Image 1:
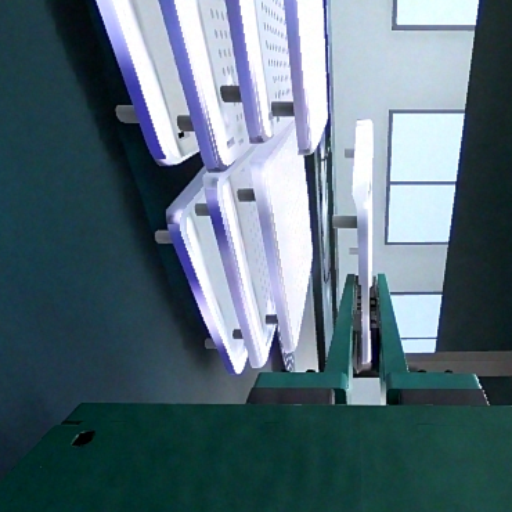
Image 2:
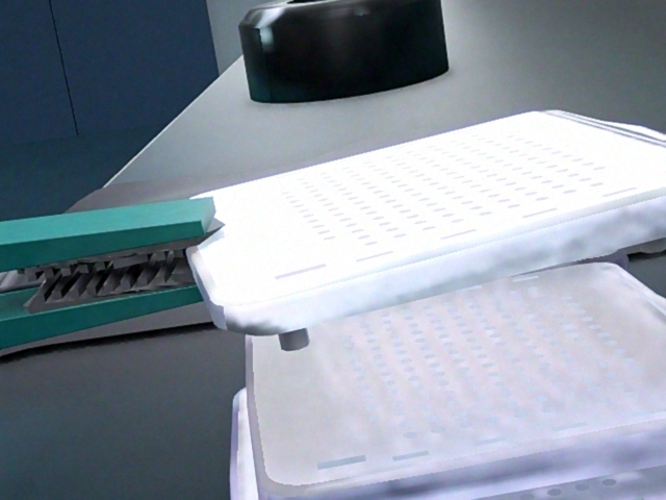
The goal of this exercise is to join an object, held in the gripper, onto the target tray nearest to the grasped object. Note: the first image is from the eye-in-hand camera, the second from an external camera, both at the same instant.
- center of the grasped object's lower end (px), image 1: (343, 240)
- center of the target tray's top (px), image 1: (298, 229)
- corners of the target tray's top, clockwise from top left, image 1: (301, 117), (313, 257), (295, 360), (264, 167)
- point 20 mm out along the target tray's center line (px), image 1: (328, 229)
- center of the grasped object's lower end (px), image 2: (427, 254)
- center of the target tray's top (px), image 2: (475, 354)
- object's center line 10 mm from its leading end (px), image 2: (420, 216)
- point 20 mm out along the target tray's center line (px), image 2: (466, 282)
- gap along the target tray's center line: 30.0 mm
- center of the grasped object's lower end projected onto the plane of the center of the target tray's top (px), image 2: (442, 365)
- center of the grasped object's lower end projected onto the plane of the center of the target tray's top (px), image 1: (296, 240)
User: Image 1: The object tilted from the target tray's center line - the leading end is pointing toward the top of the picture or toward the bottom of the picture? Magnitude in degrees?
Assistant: 1° up
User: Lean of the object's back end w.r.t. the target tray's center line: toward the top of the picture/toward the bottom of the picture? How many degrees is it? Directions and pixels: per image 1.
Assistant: 1° down
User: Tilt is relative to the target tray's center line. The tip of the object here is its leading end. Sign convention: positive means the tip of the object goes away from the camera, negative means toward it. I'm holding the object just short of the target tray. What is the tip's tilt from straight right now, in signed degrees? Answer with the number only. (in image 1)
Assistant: 3
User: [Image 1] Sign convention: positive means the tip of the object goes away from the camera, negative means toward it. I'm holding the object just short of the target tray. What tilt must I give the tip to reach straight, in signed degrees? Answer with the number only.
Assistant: -3
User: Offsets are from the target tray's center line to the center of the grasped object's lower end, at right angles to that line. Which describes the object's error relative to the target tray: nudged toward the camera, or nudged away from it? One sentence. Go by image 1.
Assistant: It's nudged toward the camera.
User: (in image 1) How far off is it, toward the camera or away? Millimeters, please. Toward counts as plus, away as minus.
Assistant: +6.8 mm
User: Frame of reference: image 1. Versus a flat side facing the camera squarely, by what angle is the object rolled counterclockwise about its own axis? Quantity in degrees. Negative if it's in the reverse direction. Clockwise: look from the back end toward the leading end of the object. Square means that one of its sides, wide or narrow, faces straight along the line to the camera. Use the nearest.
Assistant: 35
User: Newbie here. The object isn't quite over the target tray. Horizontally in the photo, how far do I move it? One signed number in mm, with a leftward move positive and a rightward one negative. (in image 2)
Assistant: -8.8 mm
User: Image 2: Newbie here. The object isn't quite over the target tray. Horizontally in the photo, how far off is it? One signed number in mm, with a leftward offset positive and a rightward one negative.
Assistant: +8.8 mm
